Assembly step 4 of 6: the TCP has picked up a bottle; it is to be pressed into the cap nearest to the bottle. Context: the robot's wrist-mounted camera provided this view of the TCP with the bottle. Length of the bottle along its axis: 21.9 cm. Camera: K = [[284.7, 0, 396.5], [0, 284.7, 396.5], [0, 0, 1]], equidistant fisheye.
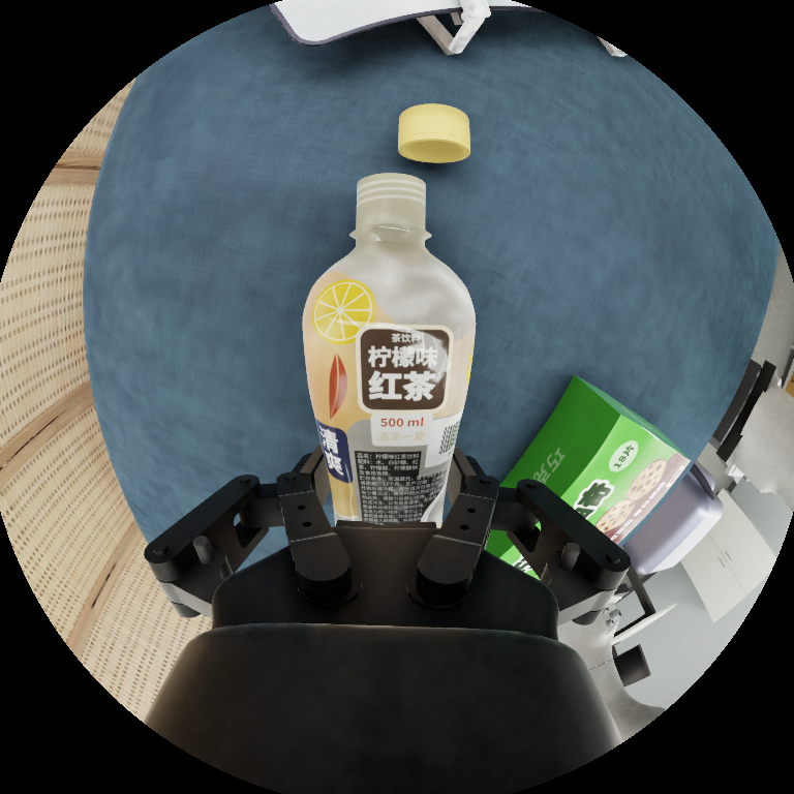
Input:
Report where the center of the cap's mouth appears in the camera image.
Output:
(434, 152)

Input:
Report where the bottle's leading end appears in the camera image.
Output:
(391, 185)

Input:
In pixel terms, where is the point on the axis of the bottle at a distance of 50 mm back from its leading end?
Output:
(389, 309)

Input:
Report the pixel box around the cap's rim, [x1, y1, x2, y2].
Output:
[403, 140, 465, 161]

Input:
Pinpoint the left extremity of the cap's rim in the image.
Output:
(402, 151)

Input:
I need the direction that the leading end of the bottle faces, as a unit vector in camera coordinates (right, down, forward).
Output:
[0.02, -0.93, -0.37]

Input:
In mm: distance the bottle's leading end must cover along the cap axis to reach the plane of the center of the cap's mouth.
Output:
20.8 mm

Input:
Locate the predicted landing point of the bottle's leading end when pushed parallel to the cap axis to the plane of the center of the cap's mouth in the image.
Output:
(392, 139)

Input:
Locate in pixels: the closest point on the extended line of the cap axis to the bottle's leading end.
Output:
(433, 194)

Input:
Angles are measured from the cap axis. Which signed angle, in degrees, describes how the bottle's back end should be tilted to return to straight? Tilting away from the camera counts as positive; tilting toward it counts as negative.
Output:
+5°

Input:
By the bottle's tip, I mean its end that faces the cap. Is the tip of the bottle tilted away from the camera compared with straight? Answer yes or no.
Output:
yes

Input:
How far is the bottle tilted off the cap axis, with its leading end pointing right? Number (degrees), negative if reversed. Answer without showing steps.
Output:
0

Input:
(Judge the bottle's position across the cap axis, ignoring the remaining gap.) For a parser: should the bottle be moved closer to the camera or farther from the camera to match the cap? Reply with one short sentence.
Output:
It should be moved farther from the camera.

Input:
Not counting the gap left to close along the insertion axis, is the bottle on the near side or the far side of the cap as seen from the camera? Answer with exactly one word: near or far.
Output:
near
